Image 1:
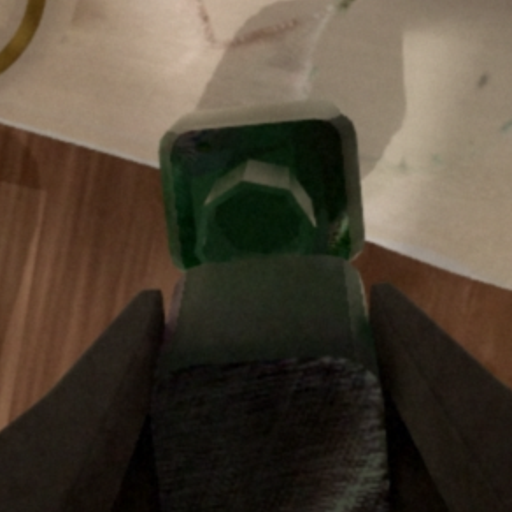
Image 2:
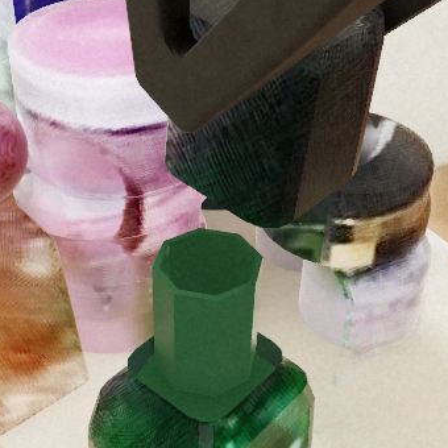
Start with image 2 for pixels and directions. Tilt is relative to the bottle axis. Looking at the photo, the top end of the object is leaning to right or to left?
right

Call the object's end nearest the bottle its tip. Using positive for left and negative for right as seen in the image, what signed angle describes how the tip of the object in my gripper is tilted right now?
3°

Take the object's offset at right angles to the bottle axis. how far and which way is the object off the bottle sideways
10 mm right

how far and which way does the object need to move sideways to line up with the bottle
10 mm left

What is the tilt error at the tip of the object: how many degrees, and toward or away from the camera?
3° away from the camera

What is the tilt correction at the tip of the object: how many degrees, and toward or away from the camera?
3° toward the camera

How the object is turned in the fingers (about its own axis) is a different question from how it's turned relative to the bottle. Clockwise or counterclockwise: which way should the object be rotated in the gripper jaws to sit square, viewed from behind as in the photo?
Clockwise

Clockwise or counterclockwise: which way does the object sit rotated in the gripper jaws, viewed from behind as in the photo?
Counterclockwise

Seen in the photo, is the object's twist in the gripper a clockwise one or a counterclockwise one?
It's a counterclockwise twist.

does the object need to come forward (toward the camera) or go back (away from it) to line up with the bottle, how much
back, 4 mm

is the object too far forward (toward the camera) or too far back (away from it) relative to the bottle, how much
too far forward, 4 mm
